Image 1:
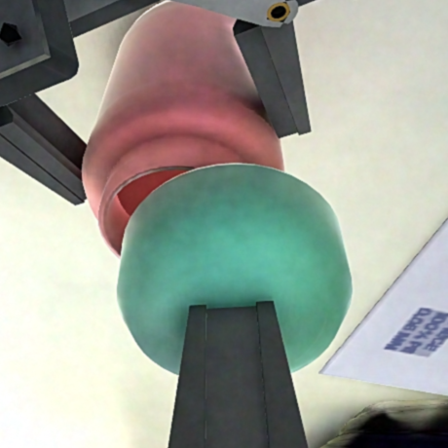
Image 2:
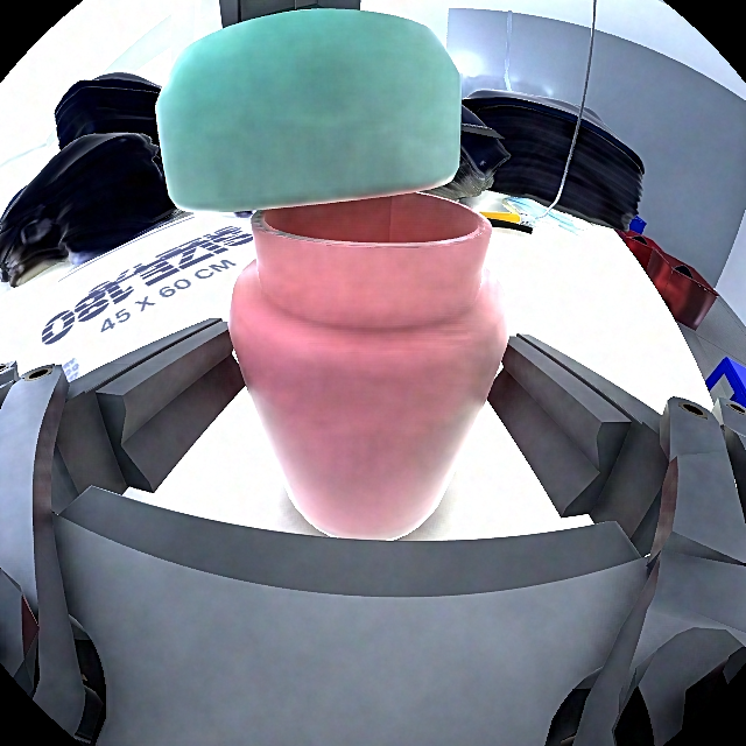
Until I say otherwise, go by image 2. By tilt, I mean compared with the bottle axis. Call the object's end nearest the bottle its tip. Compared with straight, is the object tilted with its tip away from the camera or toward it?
It's tilted with its tip away from the camera.
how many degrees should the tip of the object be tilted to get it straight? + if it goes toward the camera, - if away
+3°
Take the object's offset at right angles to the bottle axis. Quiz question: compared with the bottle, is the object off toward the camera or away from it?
Away from it
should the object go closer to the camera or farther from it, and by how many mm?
closer to the camera, 11.1 mm
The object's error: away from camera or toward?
Away from the camera.
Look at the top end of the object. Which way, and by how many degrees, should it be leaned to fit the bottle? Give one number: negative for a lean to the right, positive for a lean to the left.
-3°
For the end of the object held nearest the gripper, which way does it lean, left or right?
left
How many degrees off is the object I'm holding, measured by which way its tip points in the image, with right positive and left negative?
3°
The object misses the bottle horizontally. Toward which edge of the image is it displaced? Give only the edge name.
left
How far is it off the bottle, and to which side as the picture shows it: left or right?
14.9 mm to the left
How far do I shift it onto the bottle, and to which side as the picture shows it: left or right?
14.9 mm to the right
